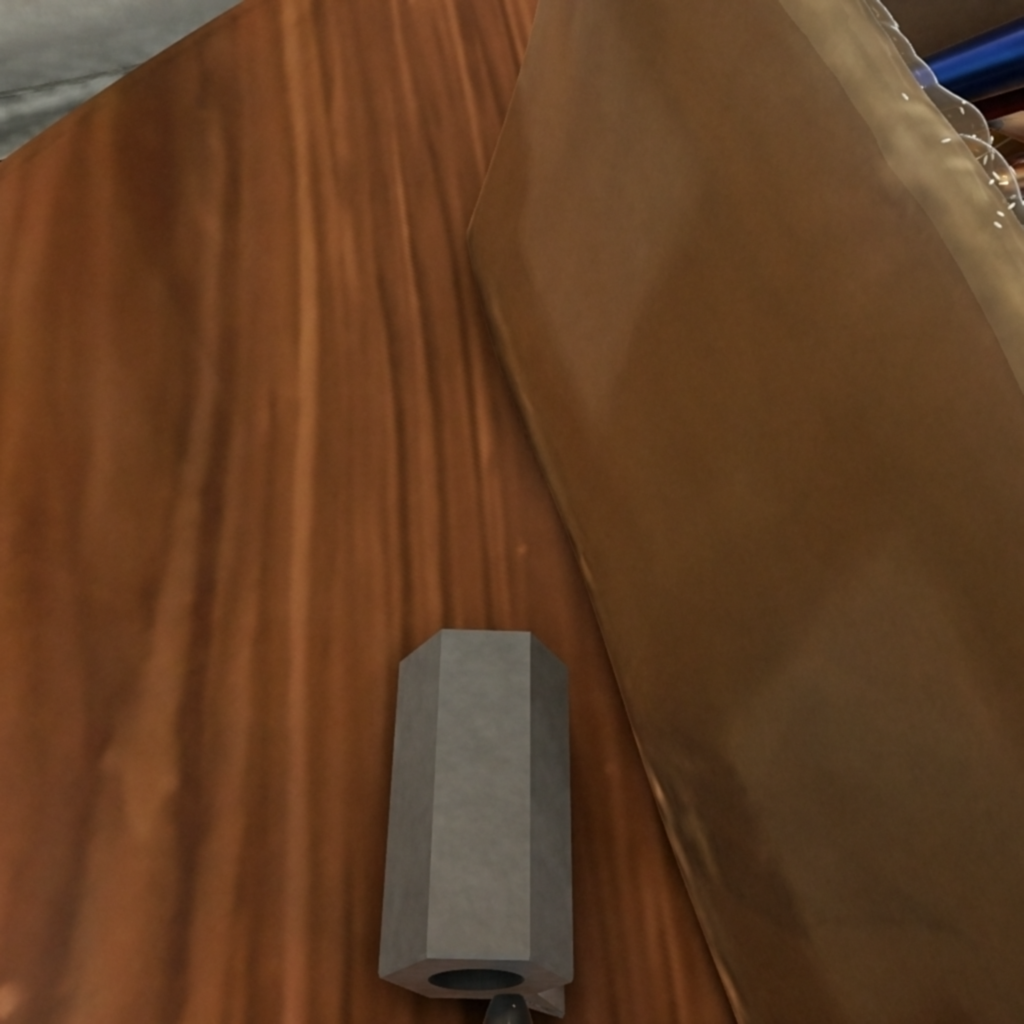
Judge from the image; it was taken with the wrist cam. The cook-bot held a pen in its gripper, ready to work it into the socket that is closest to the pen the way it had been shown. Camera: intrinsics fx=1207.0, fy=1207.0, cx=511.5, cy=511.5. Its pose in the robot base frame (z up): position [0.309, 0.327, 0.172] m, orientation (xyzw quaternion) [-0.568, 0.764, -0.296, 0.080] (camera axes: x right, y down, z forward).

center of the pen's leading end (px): [508, 993]
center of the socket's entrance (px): [476, 980]
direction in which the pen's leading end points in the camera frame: [0.01, -0.94, 0.35]
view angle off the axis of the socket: 77°
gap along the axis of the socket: 1.2 mm
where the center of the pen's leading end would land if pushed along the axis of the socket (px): [508, 983]
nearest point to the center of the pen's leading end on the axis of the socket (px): [475, 989]
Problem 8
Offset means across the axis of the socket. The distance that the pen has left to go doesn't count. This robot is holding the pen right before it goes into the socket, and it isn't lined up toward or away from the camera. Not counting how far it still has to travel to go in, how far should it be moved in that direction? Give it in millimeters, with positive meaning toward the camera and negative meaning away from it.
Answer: +1.6 mm
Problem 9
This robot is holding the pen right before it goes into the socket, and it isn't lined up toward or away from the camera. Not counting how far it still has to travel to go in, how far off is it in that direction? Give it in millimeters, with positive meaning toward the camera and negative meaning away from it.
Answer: -1.6 mm
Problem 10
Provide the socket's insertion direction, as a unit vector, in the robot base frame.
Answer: [0.93, -0.36, 0.00]
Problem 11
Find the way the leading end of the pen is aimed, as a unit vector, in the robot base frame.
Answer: [0.92, -0.31, 0.23]
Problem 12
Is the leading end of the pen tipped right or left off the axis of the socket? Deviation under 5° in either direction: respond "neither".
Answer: neither
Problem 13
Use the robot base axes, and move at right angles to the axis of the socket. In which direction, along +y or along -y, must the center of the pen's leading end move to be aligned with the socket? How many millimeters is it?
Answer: 4.0 mm +y
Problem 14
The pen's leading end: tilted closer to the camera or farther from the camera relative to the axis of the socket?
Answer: closer
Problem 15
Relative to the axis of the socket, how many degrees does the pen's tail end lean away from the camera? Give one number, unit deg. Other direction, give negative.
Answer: +14
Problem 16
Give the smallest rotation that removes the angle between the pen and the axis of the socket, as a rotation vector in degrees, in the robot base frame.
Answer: [5, 13, -3]
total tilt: 14°
